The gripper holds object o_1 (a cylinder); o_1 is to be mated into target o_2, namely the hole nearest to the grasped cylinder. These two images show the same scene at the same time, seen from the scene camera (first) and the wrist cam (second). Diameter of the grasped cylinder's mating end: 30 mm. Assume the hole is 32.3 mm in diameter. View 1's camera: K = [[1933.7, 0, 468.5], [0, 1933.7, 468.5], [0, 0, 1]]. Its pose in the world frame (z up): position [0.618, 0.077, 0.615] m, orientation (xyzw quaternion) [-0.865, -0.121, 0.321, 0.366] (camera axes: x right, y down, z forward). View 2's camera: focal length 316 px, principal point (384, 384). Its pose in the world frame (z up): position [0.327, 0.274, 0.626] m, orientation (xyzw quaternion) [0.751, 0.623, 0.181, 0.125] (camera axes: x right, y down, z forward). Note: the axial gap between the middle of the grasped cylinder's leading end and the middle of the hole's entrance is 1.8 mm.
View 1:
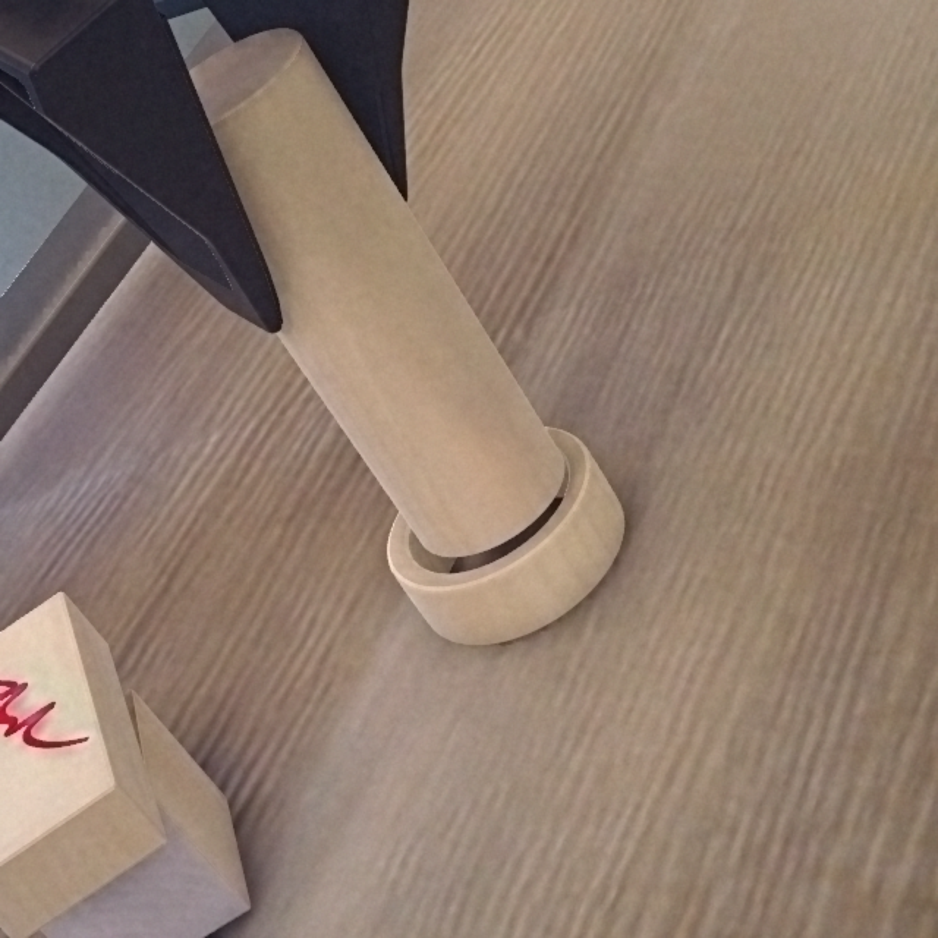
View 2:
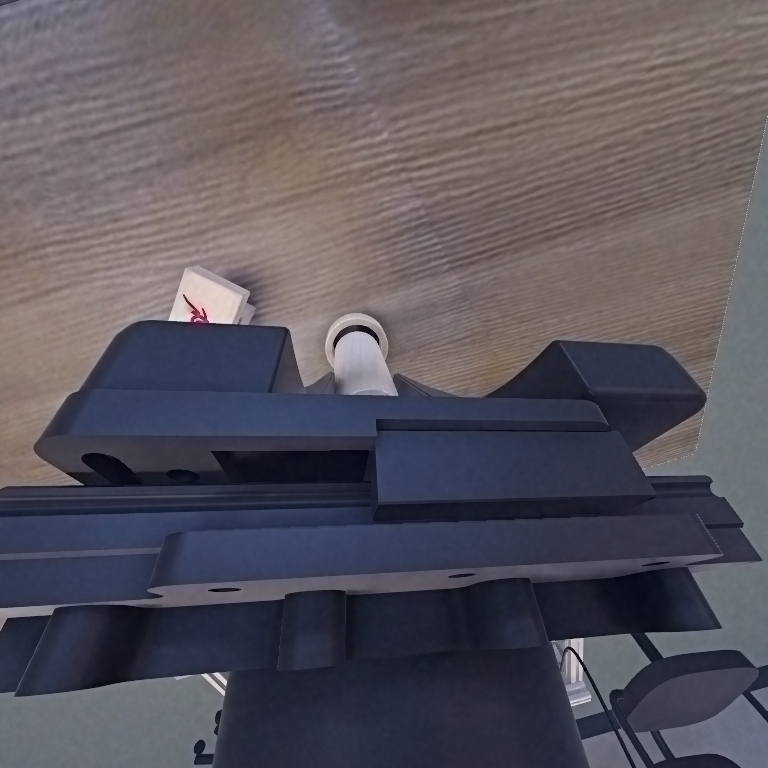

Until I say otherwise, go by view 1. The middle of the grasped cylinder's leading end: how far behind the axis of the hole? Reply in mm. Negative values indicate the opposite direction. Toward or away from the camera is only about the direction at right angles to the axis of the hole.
-2
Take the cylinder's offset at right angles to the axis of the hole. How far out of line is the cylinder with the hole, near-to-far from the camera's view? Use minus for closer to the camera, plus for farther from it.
-2 mm
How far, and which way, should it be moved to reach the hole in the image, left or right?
1 mm left
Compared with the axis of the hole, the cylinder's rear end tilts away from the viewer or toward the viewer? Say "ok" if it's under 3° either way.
ok
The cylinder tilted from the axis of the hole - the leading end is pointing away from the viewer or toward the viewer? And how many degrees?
1.1° toward
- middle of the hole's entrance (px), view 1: (485, 504)
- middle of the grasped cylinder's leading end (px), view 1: (490, 497)
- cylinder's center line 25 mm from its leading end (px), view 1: (423, 395)
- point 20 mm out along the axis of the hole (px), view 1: (432, 425)
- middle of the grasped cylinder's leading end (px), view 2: (357, 353)
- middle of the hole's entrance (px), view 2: (357, 349)
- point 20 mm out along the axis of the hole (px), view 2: (358, 359)
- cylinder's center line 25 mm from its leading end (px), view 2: (359, 366)
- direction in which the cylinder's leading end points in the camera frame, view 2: [-0.13, -0.40, 0.91]
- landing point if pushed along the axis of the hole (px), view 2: (357, 352)
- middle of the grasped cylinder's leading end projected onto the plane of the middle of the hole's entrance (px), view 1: (495, 505)
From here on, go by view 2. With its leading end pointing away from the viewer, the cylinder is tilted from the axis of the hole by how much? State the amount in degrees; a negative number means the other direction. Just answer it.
0.9
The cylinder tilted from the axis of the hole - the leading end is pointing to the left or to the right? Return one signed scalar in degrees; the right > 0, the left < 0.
-0.7
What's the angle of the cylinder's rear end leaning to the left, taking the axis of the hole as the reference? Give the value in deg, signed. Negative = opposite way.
-0.7
